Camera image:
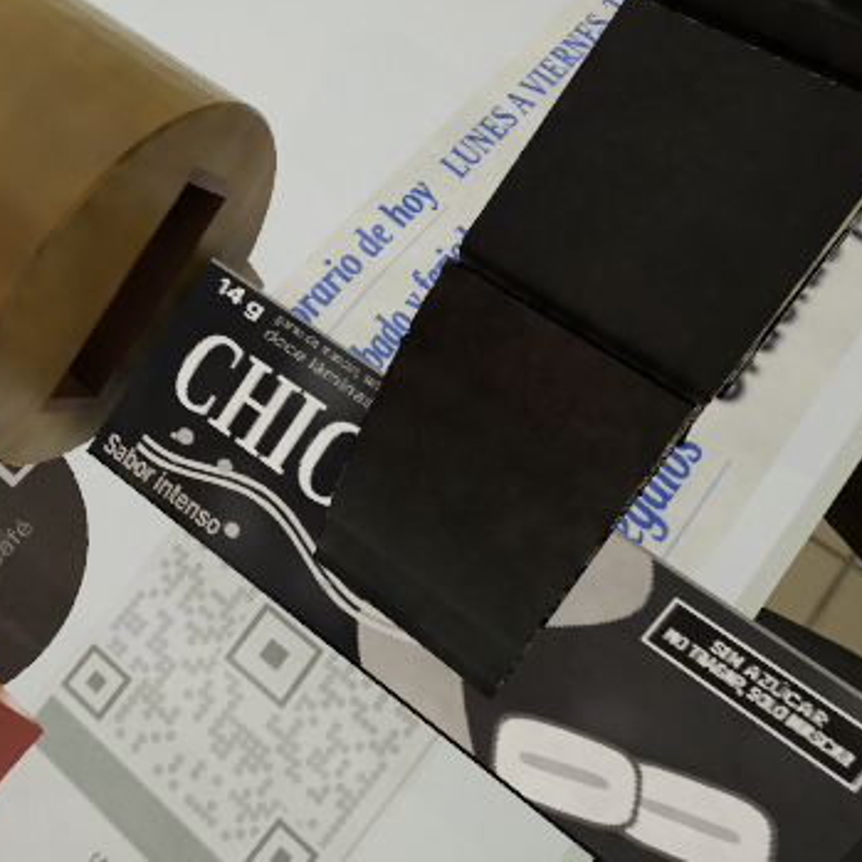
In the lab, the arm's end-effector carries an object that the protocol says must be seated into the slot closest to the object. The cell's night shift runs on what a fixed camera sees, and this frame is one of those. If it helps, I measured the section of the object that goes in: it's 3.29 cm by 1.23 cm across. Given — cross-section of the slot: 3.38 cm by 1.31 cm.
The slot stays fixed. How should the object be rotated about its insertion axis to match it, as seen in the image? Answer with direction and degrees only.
counterclockwise 9 degrees
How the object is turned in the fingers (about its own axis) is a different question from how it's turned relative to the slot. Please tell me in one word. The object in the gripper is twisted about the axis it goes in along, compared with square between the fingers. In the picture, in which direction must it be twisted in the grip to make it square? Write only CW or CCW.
CCW
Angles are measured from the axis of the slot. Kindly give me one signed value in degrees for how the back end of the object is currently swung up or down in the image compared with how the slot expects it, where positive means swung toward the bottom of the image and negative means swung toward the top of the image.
-2°
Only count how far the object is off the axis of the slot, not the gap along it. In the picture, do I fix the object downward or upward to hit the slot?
Fix it upward in the picture.
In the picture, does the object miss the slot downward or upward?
It misses downward in the picture.
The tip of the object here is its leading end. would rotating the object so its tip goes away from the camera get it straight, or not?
no
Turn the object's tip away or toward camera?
toward
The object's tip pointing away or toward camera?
away
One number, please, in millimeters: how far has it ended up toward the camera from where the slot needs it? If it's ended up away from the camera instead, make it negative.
-16.1 mm
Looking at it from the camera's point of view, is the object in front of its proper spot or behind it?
behind
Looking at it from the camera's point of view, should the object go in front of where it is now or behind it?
front
